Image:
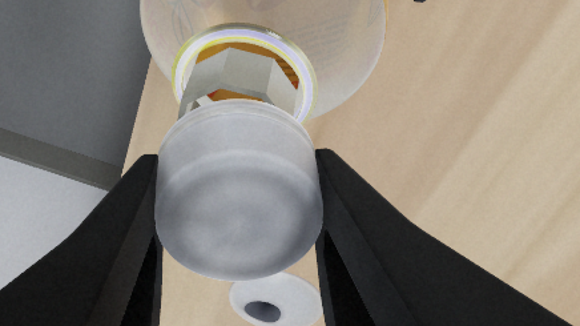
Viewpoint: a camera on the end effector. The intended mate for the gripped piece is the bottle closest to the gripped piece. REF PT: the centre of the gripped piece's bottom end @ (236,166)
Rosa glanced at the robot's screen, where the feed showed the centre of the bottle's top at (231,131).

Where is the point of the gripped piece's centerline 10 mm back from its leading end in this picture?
(238,201)

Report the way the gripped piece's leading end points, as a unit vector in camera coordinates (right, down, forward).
[-0.03, -0.53, 0.85]

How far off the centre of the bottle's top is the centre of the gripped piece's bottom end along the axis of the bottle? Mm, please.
10 mm

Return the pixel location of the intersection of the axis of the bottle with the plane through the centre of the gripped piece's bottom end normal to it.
(223,163)

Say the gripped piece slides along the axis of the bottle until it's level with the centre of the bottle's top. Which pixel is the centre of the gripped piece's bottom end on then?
(244,134)

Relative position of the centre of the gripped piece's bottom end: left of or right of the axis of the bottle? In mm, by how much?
3 mm right

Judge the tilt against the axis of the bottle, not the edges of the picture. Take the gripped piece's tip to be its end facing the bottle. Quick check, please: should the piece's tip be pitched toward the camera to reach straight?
Yes

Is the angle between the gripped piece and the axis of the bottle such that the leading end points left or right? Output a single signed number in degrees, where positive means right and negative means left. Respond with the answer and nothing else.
-10

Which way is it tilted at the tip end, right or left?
left
